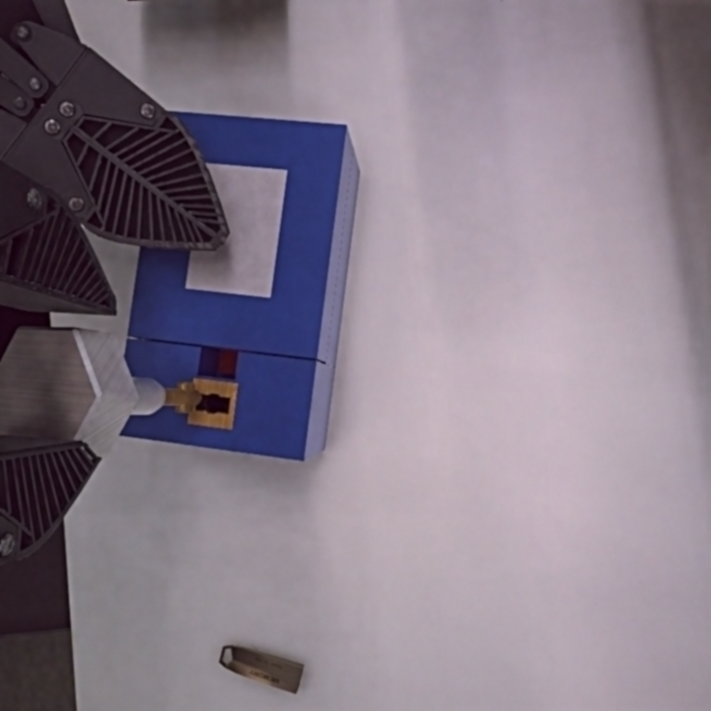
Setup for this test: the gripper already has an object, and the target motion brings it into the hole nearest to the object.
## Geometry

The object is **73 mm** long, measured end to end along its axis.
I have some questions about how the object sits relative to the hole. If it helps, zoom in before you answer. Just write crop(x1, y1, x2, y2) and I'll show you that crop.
crop(110, 350, 260, 500)
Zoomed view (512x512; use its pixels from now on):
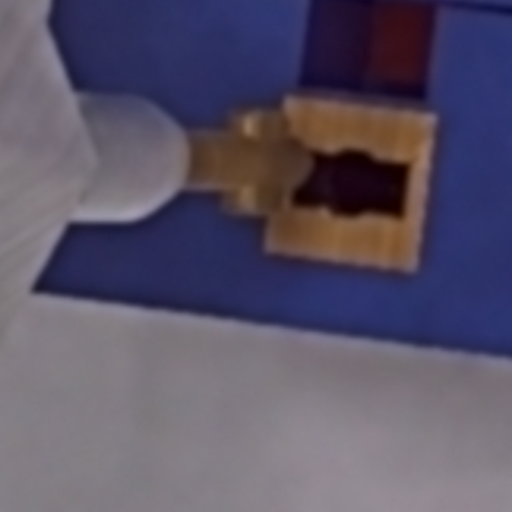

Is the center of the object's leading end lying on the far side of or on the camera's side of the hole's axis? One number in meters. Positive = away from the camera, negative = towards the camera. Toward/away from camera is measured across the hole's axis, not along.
+0.0029

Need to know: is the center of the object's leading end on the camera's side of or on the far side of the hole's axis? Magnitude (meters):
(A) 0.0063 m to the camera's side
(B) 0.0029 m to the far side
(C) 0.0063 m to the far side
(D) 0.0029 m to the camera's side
B

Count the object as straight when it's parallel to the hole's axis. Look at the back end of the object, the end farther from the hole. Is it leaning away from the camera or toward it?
Away

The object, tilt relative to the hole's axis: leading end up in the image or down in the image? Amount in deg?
down, 1°

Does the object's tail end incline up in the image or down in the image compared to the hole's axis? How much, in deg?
up, 1°

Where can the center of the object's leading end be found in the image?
(302, 162)

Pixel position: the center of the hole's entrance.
(349, 183)

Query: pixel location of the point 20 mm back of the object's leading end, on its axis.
(185, 159)

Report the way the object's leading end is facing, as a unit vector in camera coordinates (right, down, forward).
[0.36, 0.08, 0.93]

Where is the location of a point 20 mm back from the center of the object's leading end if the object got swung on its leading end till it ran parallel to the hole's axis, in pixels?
(232, 162)

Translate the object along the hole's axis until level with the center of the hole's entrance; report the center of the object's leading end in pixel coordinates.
(324, 162)
